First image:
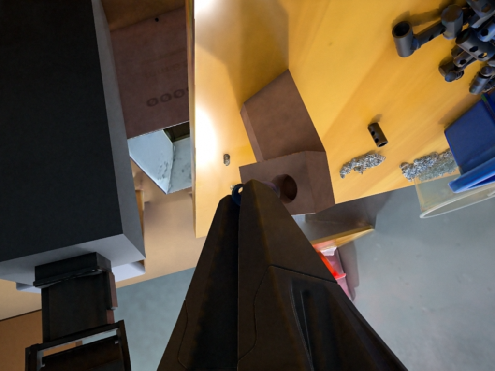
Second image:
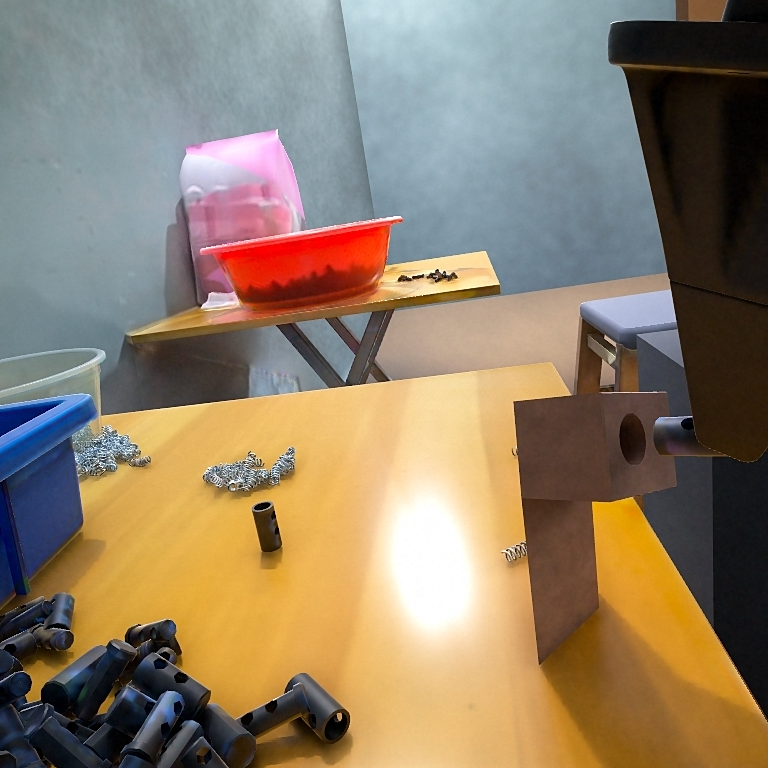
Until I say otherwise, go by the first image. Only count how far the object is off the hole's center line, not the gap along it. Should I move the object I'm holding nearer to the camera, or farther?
I should move it nearer.
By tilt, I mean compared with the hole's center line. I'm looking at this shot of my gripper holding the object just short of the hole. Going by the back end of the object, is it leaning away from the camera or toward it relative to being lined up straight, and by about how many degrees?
Away from the camera, 5°
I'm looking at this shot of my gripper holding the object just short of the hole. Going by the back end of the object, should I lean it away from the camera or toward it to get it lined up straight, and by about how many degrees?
Toward the camera, 5°
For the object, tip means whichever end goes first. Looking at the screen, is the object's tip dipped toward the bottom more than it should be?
Yes
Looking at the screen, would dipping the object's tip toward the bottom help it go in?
No
